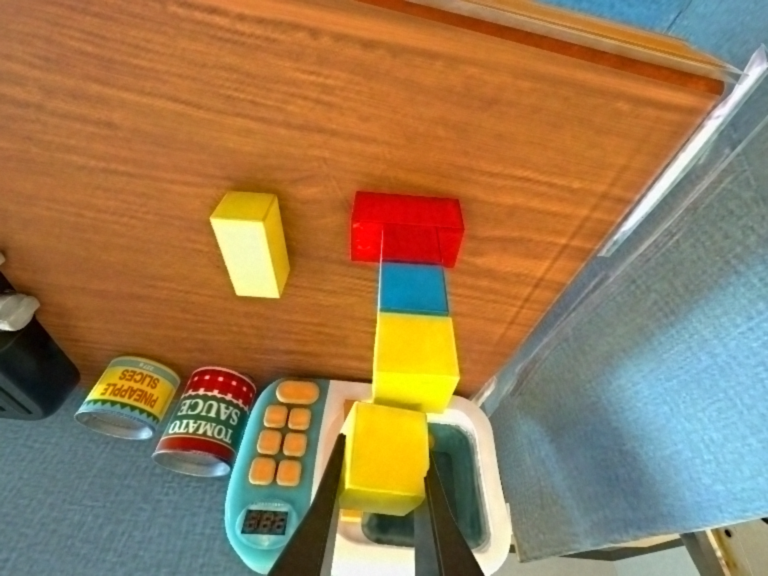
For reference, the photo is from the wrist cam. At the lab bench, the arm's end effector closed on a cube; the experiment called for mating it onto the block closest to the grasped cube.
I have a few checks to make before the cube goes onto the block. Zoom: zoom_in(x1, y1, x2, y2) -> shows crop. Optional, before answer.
zoom_in(260, 326, 510, 576)
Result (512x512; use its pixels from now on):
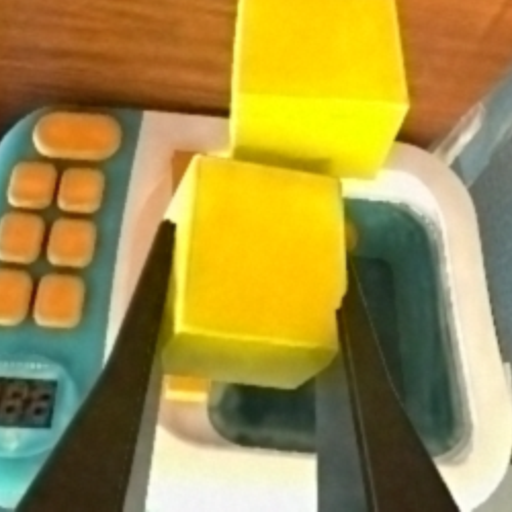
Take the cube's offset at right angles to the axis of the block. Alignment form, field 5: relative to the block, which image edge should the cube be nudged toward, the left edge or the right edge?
Right edge
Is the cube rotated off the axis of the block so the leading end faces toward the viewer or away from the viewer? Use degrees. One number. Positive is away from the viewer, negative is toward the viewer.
-1
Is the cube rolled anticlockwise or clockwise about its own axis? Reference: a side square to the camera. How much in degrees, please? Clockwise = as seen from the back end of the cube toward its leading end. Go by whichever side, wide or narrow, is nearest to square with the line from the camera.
15° clockwise
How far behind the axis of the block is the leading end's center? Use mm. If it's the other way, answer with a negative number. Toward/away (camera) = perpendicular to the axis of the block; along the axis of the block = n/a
+16.1
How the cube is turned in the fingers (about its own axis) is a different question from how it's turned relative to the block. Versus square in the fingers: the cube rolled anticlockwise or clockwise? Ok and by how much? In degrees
12° clockwise
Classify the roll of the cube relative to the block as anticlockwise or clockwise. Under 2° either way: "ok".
Clockwise
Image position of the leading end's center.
(249, 195)
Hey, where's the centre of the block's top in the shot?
(311, 142)
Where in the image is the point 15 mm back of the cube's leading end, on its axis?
(245, 275)
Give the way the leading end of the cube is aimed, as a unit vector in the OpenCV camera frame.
[0.04, -0.71, 0.70]
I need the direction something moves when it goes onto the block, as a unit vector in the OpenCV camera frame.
[0.04, -0.71, 0.71]
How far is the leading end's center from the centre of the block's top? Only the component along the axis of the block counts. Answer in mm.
3.3 mm
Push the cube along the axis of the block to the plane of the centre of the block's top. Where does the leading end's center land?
(250, 179)
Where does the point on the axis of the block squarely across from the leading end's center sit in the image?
(312, 159)
